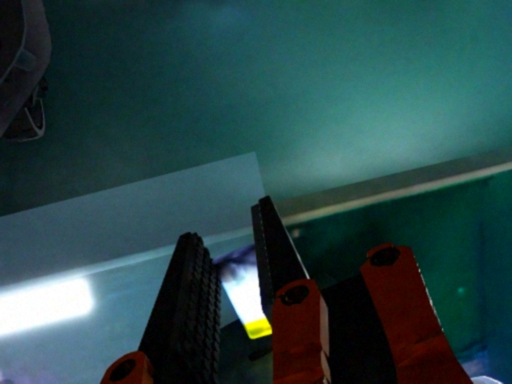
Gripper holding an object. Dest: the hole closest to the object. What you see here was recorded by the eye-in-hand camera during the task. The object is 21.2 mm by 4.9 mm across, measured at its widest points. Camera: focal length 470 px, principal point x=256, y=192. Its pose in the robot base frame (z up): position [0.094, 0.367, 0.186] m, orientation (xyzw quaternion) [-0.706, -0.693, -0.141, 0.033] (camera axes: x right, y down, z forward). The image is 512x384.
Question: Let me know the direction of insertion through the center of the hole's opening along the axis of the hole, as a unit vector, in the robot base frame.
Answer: [0.91, 0.41, 0.00]

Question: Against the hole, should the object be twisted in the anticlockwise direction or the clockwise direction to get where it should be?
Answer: anticlockwise

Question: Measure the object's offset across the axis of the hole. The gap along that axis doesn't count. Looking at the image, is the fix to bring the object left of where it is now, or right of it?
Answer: The fix is to bring it left.

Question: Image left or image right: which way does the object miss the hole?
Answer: Image right

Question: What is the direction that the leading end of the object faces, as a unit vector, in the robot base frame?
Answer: [0.90, 0.42, 0.07]

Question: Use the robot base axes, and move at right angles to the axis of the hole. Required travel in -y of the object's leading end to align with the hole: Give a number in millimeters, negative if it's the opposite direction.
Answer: 2.1

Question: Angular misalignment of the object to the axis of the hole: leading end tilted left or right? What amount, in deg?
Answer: 1° right

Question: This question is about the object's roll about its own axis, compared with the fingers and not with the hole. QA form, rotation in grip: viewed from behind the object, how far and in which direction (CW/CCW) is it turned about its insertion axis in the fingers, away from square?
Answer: 14° CW

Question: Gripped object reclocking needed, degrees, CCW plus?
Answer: +14°

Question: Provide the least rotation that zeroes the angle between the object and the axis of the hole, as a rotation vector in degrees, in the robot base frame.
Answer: [-2, 3, -1]

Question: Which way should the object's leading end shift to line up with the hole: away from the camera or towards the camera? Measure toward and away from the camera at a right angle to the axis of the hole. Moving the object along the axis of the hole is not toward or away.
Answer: Away

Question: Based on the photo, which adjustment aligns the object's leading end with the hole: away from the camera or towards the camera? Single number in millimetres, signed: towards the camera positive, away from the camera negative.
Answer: -2.0

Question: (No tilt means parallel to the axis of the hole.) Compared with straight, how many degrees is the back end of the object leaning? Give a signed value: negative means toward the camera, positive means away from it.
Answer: +4°

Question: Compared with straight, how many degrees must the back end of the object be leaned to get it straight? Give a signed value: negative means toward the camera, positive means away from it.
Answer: -4°

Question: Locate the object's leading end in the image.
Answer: x=277, y=330

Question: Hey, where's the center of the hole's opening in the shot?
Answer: x=275, y=344

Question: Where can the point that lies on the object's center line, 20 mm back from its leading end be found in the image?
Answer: x=253, y=282

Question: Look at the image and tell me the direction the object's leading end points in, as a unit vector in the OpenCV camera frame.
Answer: [0.43, 0.89, 0.18]

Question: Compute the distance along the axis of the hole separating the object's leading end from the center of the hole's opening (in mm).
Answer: 5.8

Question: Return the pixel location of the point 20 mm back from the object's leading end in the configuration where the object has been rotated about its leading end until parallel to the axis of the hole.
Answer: x=255, y=283

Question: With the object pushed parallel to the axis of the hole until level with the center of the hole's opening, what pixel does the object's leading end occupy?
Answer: x=283, y=343

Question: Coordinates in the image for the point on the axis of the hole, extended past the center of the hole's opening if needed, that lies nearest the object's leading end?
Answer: x=269, y=331
